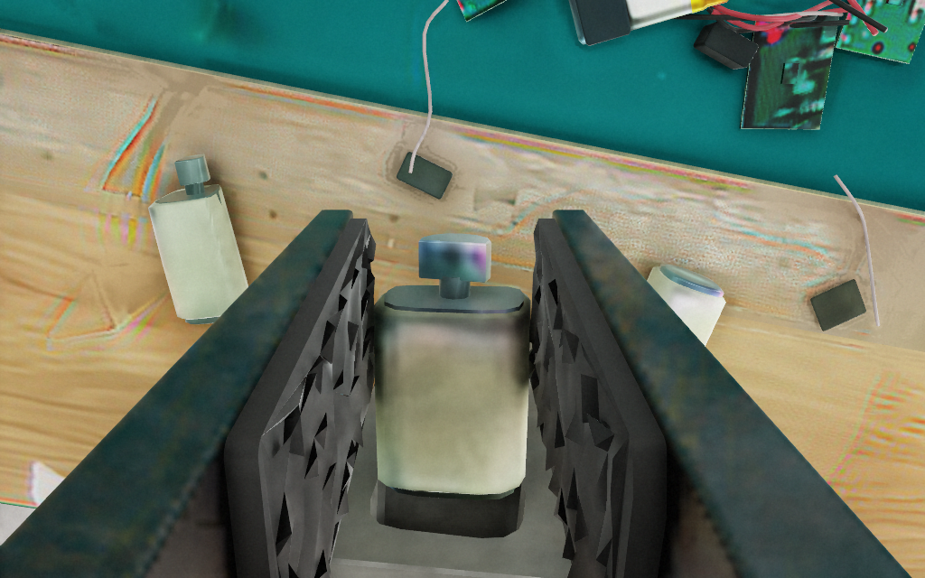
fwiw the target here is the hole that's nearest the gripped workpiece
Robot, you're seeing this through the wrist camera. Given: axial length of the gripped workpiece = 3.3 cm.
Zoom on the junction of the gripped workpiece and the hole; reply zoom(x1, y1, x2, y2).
zoom(230, 168, 640, 578)
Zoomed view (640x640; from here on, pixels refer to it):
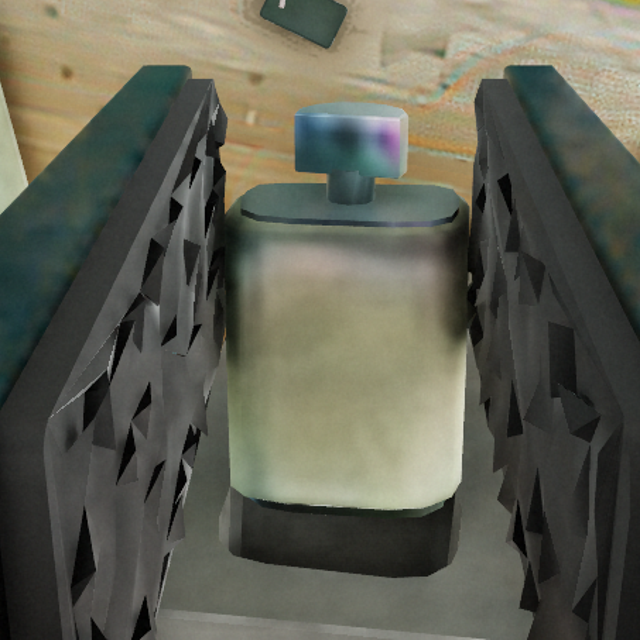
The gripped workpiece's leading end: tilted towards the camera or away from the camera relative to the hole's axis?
Towards
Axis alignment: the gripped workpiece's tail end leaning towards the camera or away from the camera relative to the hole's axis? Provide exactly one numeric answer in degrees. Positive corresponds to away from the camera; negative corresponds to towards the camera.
+4
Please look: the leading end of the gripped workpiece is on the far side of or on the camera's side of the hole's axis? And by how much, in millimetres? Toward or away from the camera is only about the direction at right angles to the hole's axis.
Far side, 0.2 mm
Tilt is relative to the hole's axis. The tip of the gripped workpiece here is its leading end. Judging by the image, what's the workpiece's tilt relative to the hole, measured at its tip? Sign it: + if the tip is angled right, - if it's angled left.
3°
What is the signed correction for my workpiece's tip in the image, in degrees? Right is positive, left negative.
-3°
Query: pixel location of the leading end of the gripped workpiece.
[347, 485]
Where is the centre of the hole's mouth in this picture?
[342, 520]
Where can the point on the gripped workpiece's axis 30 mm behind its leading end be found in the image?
[349, 154]
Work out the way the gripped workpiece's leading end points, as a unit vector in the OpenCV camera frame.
[-0.01, 0.97, 0.26]
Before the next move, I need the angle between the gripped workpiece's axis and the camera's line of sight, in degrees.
60°
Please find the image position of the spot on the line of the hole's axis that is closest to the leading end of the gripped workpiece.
[344, 486]
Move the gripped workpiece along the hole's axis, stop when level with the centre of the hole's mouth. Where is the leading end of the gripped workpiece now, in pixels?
[344, 518]
